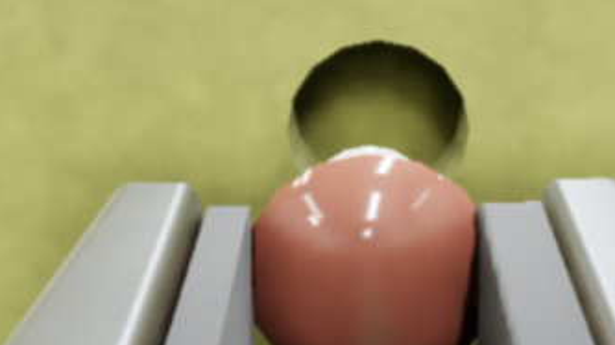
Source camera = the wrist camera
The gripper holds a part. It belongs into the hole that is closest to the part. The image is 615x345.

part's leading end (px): [369, 206]
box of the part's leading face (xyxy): [305, 145, 433, 264]

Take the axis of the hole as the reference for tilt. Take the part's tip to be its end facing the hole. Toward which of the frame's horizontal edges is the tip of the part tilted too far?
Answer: Toward the top edge

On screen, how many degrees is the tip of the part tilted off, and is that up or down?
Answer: 6°, up
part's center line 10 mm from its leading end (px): [371, 283]

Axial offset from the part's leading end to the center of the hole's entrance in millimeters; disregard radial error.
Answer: Hard to tell from nearly end-on: about 2 to 13 mm. A side view would help.
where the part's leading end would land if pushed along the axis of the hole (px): [369, 178]
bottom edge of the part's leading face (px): [370, 264]

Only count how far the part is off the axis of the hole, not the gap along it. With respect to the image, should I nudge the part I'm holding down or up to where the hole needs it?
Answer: up

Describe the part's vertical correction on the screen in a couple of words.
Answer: Move it up
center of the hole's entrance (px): [378, 131]
